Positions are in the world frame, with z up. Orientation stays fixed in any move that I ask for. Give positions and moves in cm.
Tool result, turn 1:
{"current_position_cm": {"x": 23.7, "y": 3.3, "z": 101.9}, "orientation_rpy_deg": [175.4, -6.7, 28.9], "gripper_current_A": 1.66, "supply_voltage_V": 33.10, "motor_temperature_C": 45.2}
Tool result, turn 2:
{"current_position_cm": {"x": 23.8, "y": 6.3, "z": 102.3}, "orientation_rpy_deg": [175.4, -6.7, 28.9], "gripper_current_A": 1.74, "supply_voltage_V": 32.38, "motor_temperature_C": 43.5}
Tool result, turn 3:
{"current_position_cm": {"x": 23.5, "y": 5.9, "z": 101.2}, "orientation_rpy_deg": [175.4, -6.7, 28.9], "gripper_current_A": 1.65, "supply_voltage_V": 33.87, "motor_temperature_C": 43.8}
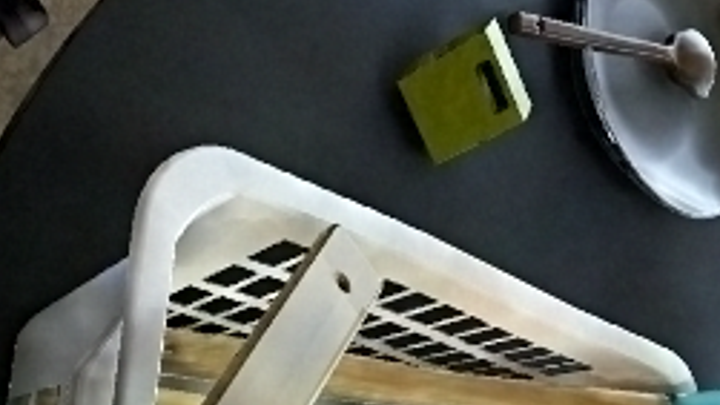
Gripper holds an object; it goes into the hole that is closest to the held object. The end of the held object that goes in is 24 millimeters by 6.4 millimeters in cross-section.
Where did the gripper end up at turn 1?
{"x": 23.7, "y": 3.3, "z": 101.9}

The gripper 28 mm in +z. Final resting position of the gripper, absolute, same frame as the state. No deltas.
{"x": 23.5, "y": 5.9, "z": 104.0}
